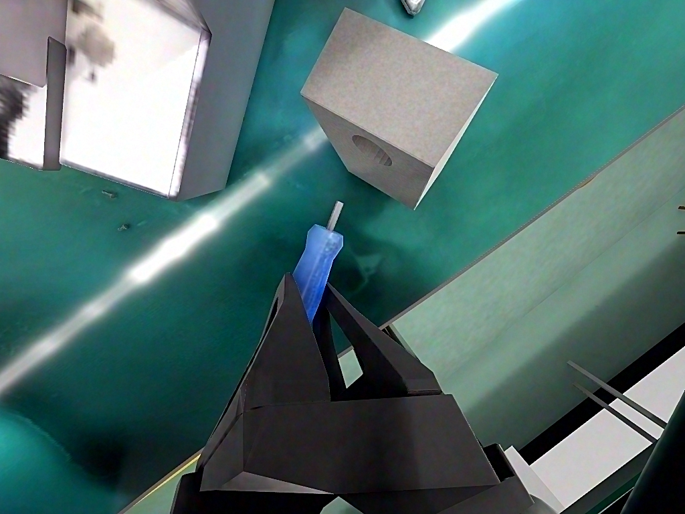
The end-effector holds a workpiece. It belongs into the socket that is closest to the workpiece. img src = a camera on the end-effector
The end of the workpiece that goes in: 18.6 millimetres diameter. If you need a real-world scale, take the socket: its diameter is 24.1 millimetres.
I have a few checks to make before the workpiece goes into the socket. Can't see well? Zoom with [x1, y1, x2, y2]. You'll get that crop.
[210, 100, 490, 380]
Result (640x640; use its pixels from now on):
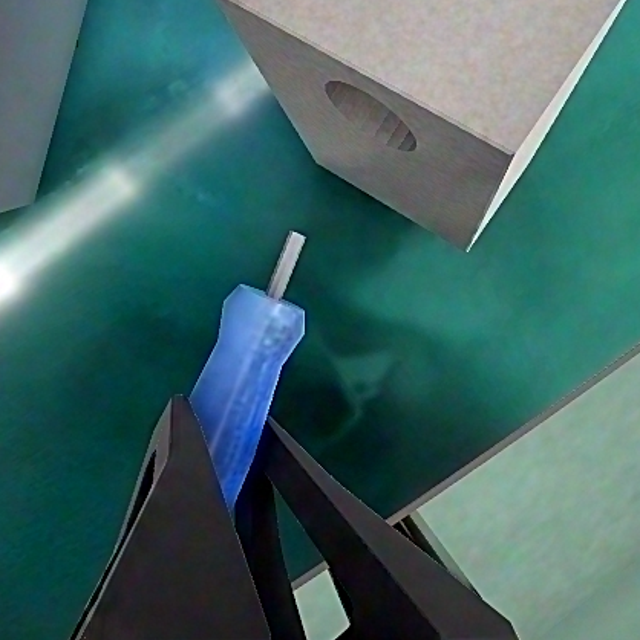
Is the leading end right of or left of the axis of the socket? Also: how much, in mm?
0.2 mm left
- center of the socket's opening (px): (370, 118)
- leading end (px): (298, 234)
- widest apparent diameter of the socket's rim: 110 px
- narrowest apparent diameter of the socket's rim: 34 px
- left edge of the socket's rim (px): (324, 85)
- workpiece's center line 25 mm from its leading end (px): (258, 332)
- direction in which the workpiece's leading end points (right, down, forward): [0.38, -0.91, -0.18]
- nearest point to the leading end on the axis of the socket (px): (298, 234)
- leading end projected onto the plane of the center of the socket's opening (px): (369, 118)
